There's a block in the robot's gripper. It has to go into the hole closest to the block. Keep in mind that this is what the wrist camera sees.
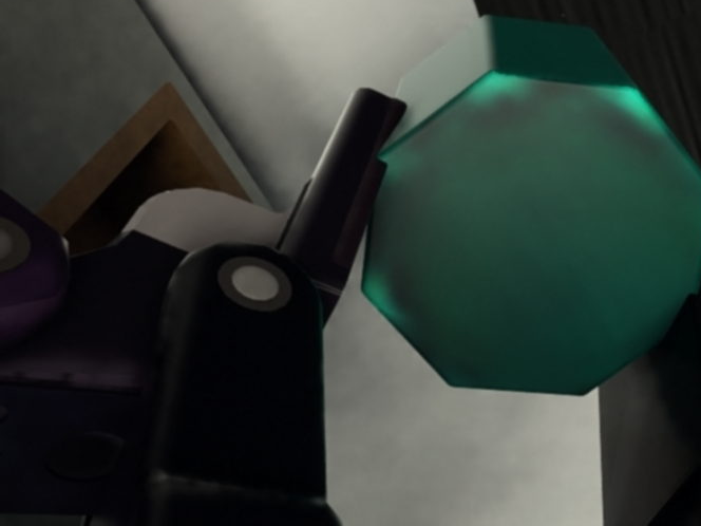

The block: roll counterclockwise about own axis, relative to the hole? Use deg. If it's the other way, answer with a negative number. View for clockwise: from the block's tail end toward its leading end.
-8
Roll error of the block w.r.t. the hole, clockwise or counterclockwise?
Clockwise
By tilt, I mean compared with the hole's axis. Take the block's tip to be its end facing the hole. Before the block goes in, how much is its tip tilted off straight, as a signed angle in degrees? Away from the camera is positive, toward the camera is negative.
-9°
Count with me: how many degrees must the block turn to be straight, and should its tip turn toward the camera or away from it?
9 degrees, away from the camera.
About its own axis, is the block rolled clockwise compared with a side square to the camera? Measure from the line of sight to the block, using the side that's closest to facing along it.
No
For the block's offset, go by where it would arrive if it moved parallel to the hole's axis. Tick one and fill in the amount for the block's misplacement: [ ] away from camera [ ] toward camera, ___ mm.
Away from camera, 0.8 mm
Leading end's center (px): [415, 268]
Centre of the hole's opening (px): [178, 301]
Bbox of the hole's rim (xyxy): [2, 115, 298, 515]
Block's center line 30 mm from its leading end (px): [597, 132]
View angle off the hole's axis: 49°
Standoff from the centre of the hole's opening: 37.8 mm
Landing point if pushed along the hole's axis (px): [187, 325]
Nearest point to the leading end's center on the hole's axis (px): [406, 241]
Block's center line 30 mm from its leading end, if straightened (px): [629, 214]
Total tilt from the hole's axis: 23°
